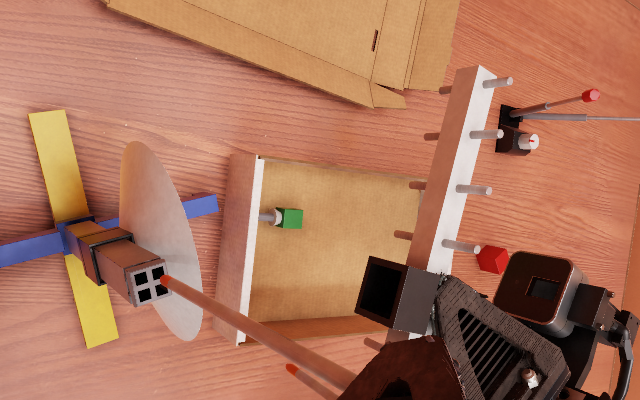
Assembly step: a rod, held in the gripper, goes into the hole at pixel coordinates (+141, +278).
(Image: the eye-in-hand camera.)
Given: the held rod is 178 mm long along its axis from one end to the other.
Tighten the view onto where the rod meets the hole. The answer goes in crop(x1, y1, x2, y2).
crop(110, 240, 210, 340)
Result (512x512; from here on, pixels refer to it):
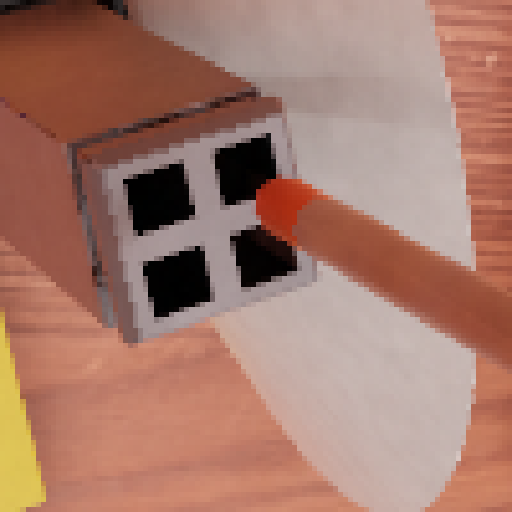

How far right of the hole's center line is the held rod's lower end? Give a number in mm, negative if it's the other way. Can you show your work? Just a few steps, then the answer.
Leading end at (268, 196), hole at (159, 198)
Gap along the axis ≈ 17.0 mm
Pushed straight in, it lands at (217, 159)
Its miss has a component of 60.1 px right
Scale that way ≈ 10.42 px/mm
Offset = 60.1 / 10.42 = 5.8 mm
=> +5.8

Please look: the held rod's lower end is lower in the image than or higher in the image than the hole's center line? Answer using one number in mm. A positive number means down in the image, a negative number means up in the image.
-3.1

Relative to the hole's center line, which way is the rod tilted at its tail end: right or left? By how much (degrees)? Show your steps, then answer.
Leading end at (268, 196)
50 mm back along its center line: (482, 316)
If it were straight, that would be at (460, 335)
The difference has a component of 23.4 px right
At about 12.46 px/mm, that's 23.4 / 12.46 = 1.9 mm
Its tail end leans asin(1.9 / 50) = 2° that way, so its leading end points left
=> 2° right
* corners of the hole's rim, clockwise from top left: (121, 178), (183, 159), (196, 217), (134, 236)
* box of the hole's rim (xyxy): [121, 159, 196, 236]
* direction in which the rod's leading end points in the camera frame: [-0.59, -0.06, 0.81]
